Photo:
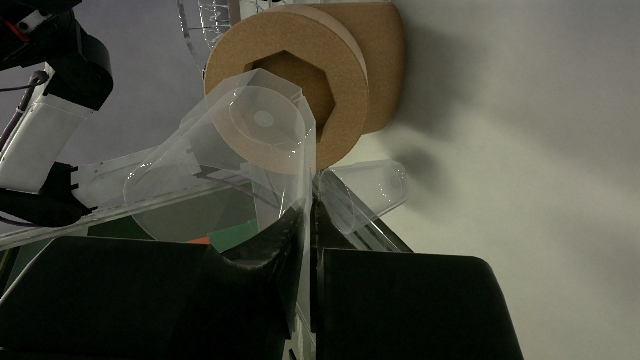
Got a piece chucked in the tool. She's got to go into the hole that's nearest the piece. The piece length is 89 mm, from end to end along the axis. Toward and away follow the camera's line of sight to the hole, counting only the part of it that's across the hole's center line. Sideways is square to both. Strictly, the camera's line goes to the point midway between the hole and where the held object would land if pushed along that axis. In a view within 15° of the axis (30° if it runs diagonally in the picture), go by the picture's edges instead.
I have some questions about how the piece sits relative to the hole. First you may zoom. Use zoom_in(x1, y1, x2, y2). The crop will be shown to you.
zoom_in(150, 0, 410, 260)
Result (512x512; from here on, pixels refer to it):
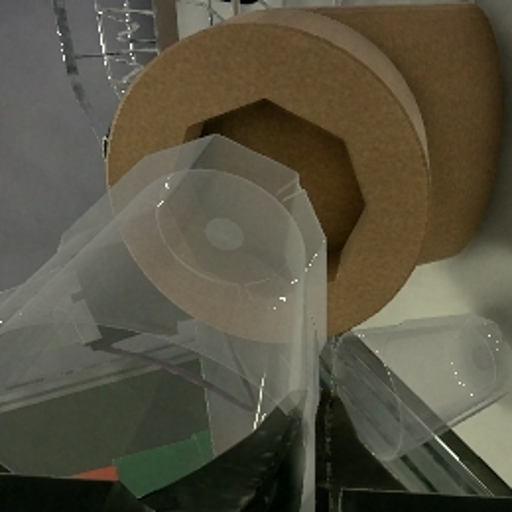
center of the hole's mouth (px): (266, 208)
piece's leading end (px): (227, 227)
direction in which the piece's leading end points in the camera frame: [0.11, -0.72, 0.68]
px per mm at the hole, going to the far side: 2.5
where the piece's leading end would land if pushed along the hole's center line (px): (242, 204)
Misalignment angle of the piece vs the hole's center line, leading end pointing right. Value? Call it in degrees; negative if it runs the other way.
-6
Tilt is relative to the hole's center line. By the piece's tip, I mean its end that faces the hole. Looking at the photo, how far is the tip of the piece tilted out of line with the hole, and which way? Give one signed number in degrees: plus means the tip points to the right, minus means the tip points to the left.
-6°
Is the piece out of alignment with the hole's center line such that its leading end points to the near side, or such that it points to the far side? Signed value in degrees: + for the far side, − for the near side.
-10
